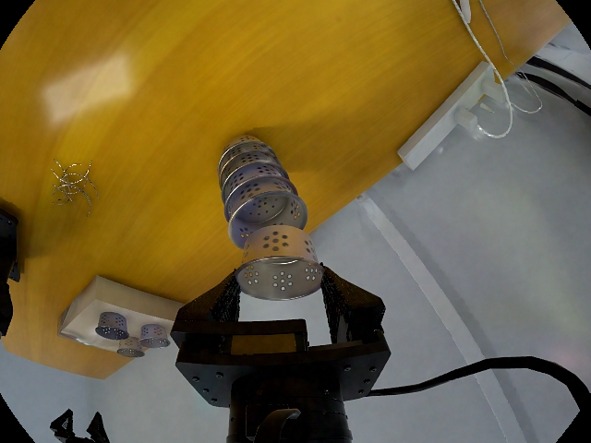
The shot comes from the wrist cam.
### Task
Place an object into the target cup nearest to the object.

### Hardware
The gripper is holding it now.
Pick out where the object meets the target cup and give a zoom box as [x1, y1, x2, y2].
[180, 180, 320, 320]
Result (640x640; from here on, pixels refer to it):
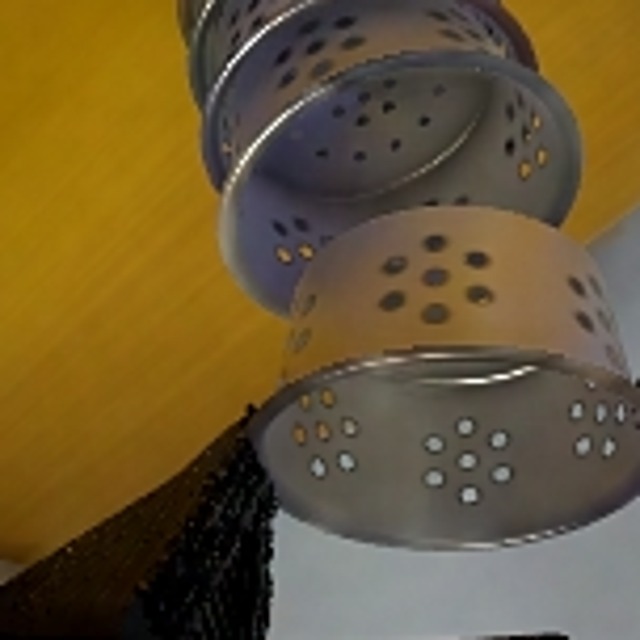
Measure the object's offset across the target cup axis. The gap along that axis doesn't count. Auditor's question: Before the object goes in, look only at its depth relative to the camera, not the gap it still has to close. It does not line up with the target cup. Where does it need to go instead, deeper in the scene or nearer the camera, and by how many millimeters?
Nearer the camera, 11 mm
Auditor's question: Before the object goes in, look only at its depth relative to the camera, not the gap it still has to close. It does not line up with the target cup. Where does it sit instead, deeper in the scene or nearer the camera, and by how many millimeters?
Deeper in the scene, 11 mm
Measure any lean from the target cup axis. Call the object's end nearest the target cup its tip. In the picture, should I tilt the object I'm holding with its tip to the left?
Yes
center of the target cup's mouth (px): [408, 208]
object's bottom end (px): [451, 302]
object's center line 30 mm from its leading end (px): [455, 439]
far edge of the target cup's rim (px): [446, 306]
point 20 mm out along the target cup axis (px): [437, 283]
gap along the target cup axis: 17 mm
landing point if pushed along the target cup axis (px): [426, 240]
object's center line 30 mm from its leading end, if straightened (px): [501, 428]
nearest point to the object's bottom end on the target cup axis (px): [432, 271]
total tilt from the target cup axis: 15.9°
